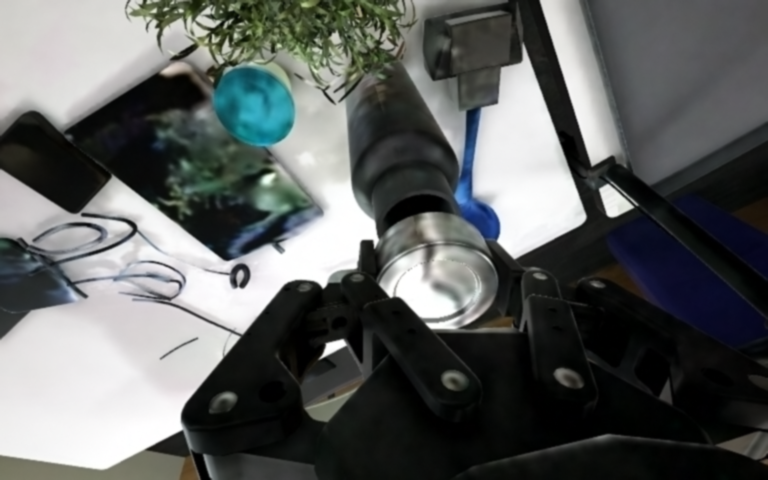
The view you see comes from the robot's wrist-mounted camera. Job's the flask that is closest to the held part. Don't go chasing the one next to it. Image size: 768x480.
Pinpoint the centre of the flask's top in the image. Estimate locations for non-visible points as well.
(419, 226)

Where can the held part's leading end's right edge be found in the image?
(484, 244)

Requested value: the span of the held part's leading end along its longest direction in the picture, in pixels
114 px

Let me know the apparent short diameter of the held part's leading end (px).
87 px

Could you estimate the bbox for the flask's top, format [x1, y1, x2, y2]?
[376, 189, 462, 257]

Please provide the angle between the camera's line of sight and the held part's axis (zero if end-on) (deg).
40°

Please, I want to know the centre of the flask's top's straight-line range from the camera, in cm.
18.5 cm

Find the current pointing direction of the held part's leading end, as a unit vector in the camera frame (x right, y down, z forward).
[-0.05, -0.58, 0.81]

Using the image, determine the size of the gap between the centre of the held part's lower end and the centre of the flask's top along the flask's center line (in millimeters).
27 mm

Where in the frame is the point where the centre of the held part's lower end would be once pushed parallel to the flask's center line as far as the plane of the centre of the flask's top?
(418, 226)

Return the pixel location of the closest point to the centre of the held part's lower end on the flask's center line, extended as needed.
(430, 260)

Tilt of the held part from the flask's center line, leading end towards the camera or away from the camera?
Away

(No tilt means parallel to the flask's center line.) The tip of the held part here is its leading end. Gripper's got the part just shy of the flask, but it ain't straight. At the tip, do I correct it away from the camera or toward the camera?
Toward

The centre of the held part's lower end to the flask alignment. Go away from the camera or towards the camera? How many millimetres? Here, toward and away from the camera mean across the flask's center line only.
0 mm

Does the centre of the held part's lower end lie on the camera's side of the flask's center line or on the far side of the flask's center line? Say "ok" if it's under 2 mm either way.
ok
